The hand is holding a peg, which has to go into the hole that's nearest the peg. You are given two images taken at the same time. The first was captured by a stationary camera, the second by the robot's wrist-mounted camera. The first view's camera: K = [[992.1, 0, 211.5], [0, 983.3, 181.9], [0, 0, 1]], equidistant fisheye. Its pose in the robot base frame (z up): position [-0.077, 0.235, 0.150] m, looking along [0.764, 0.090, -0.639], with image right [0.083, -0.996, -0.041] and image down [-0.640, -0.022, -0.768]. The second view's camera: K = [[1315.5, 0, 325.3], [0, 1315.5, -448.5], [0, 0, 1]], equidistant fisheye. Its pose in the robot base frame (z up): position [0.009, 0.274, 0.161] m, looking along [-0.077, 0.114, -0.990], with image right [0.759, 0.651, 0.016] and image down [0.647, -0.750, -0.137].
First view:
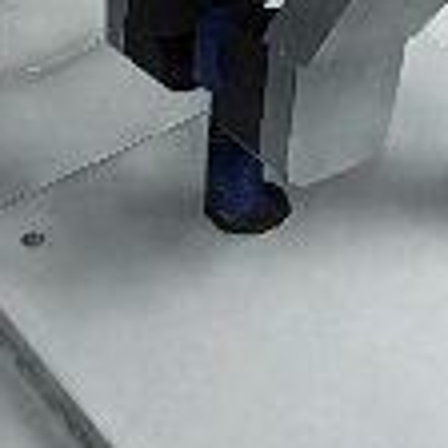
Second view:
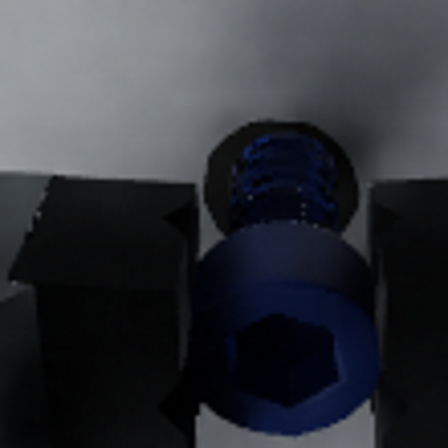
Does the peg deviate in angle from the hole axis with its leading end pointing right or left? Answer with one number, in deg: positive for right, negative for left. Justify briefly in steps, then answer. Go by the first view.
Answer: Leading end at [232, 198]
10 mm back along its center line: [236, 141]
If it were straight, that would be at [230, 144]
The difference has a component of 6.6 px right
At about 7.14 px/mm, that's 6.6 / 7.14 = 0.9 mm
Its rear end leans asin(0.9 / 10) = 5° that way, so its leading end points left
=> -5
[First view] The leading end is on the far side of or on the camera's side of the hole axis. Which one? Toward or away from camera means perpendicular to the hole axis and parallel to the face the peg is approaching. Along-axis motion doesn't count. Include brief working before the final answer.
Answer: The first view: leading end at [232, 198], hole at [247, 205]
The second view: leading end at [284, 172], hole at [280, 189]
Let g be the gap along the axis, d the offset away from the first view's camera, and s the offset to the right in the first view
s ≈ -2.2 mm
In the first view it looks 1.0 mm out along the axis: 0.75 g + 0.66 d + 0.01 s = 1.0
In the second view it looks 0.3 mm across the axis (right is positive): 0.84 d - 0.54 s = 0.3
Solving: g = 2.3 mm, d = -1.1 mm
=> camera's side
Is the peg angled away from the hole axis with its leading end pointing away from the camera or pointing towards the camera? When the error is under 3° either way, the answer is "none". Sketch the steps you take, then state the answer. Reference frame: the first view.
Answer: Leading end at [232, 198]
10 mm back along its center line: [236, 141]
If it were straight, that would be at [230, 144]
The difference has a component of 3.3 px away from the camera
At about 4.31 px/mm, that's 3.3 / 4.31 = 0.8 mm
Its rear end leans asin(0.8 / 10) = 5° that way, so its leading end points towards the camera
=> towards
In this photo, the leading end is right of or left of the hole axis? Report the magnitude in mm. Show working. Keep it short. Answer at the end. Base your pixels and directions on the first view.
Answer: Leading end at [232, 198], hole at [247, 205]
Gap along the axis ≈ 2.3 mm
Pushed straight in, it lands at [232, 210]
Its miss has a component of 14.8 px left
Scale that way ≈ 6.76 px/mm
Offset = 14.8 / 6.76 = 2.2 mm
=> left, 2.2 mm
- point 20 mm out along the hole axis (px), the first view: [244, 95]
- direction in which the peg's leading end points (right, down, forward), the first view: [-0.05, 0.81, 0.58]
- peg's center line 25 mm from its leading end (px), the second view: [282, 333]
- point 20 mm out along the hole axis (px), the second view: [275, 282]
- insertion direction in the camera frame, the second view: [-0.02, 0.14, 0.99]
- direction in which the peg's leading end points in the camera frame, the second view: [-0.02, 0.02, 1.00]
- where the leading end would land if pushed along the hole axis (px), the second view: [285, 163]
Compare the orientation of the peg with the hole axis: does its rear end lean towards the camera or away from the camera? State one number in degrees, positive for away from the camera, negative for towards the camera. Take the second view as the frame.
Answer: 7
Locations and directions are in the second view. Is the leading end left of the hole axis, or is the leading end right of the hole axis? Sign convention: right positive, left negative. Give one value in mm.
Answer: 0.3
